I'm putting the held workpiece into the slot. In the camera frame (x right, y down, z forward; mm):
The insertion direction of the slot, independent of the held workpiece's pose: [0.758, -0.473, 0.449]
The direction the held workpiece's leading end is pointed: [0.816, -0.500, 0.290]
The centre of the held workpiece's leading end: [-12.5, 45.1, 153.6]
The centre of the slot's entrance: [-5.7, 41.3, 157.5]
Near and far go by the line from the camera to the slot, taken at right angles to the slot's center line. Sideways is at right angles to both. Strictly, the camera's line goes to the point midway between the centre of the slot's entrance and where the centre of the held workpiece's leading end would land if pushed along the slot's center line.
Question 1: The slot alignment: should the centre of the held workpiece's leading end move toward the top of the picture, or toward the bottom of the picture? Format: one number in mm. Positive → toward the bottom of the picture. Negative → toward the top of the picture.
0.3
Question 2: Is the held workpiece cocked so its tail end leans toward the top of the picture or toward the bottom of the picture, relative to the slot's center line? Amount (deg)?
2° up
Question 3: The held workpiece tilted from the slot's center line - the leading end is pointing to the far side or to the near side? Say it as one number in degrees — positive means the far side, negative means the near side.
-10
